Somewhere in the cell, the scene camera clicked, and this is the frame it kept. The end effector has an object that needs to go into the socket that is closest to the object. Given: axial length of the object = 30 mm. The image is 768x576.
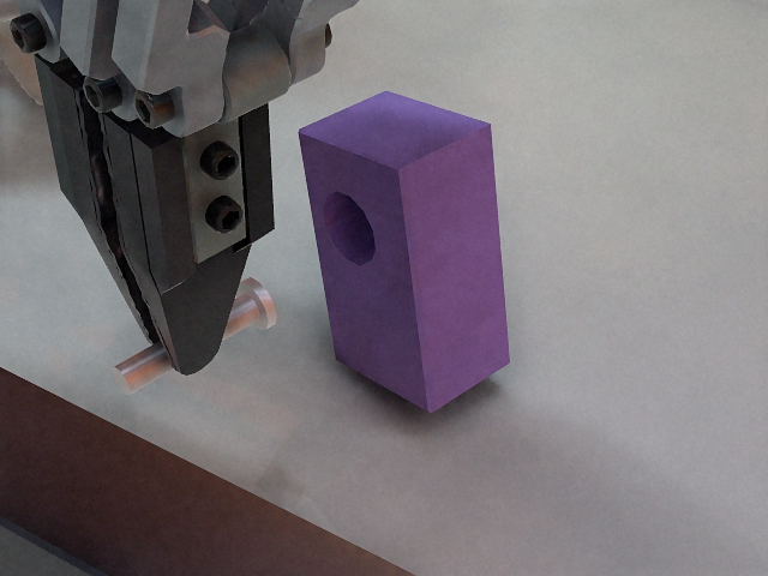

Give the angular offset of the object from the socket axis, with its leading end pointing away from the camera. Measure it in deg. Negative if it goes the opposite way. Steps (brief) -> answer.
If it were straight, the object would be seen about 64° from end-on
It's seen about 66° from end-on
Its rear end leans 66 - 64 = 2° further from the camera, so its leading end points nearer to the camera
Answer: -2

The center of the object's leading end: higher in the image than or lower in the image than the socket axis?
lower

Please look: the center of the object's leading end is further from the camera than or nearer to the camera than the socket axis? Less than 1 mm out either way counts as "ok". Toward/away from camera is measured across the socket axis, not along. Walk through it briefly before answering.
Leading end at [260, 301], socket at [348, 228]
Gap along the axis ≈ 26.8 mm
Pushed straight in, it lands at [370, 243]
Its miss has a component of 12.1 px nearer to the camera
Scale that way ≈ 2.68 px/mm
Offset = 12.1 / 2.68 = 4.5 mm
Answer: nearer

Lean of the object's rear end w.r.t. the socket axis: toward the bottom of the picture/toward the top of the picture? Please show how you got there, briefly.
Leading end at [260, 301]
30 mm back along its center line: [120, 381]
If it were straight, that would be at [120, 375]
The difference has a component of 5.8 px toward the bottom of the picture
At about 5.85 px/mm, that's 5.8 / 5.85 = 1.0 mm
Its rear end leans asin(1.0 / 30) = 2° that way, so its leading end points toward the top of the picture
Answer: down

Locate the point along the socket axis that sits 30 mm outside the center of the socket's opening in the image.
[225, 292]

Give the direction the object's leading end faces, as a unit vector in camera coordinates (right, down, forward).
[0.75, -0.45, 0.49]

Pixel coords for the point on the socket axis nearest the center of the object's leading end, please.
[239, 284]
